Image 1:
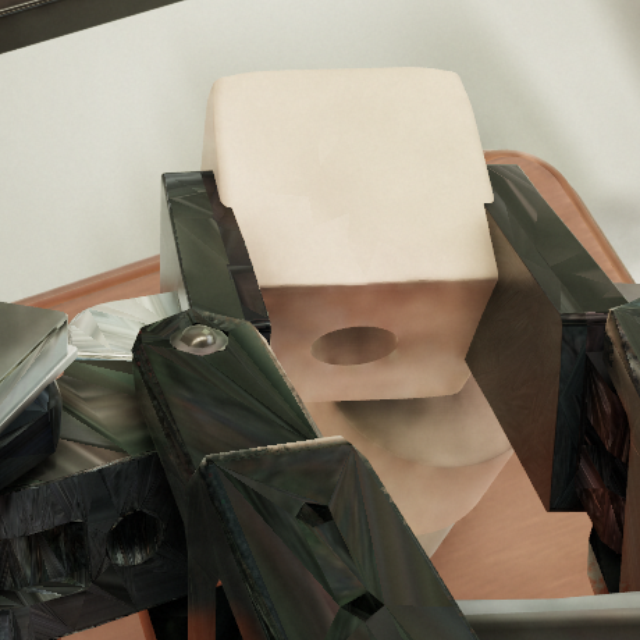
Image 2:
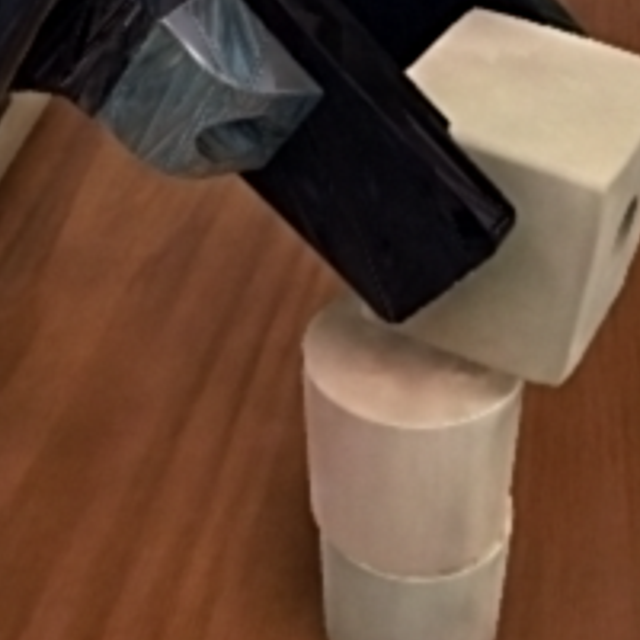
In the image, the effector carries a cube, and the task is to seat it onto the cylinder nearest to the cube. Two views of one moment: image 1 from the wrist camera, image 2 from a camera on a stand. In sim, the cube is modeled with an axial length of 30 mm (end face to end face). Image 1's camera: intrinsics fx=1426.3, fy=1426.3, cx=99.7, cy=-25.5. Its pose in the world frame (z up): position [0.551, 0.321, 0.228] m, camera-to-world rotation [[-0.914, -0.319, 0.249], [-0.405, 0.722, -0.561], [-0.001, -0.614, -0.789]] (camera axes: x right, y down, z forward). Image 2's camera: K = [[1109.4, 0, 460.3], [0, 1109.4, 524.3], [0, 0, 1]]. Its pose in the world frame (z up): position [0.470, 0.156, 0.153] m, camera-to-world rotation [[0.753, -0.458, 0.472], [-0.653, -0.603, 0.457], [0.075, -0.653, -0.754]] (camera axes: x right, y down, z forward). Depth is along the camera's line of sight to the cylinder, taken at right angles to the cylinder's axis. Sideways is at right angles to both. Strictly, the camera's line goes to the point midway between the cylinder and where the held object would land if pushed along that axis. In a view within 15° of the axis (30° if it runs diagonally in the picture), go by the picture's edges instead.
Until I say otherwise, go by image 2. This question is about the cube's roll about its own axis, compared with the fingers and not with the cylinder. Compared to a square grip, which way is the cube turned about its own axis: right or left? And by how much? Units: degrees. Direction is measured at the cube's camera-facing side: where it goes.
0°

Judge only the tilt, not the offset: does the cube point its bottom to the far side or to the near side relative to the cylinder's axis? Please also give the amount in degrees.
Far side, 1°

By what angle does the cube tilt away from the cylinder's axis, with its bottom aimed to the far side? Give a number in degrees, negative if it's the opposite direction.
1

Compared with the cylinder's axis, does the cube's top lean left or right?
Right

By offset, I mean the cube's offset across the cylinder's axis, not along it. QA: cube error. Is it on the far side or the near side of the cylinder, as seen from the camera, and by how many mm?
Far side, 9.9 mm

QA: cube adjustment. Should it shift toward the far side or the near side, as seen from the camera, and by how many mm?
Near side, 9.9 mm
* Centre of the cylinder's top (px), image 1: [430, 349]
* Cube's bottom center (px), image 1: [322, 297]
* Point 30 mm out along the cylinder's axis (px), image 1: [481, 236]
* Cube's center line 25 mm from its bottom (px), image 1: [348, 192]
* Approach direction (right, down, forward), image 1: [0.00, 0.61, 0.79]
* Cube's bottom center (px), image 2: [500, 295]
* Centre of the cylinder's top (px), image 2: [415, 347]
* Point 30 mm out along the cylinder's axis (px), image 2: [427, 133]
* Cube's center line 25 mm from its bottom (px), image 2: [530, 124]
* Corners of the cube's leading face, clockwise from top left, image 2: [450, 206], [631, 270], [558, 398], [356, 322]
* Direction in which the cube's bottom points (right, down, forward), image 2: [-0.11, 0.64, 0.76]
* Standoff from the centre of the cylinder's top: 2.1 mm
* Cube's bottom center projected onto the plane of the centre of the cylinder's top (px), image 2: [499, 307]
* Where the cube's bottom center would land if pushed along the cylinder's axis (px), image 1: [320, 304]

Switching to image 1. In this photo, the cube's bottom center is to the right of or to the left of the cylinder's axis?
Left

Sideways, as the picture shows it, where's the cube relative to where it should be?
Too far left

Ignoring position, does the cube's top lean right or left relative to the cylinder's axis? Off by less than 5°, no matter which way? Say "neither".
neither
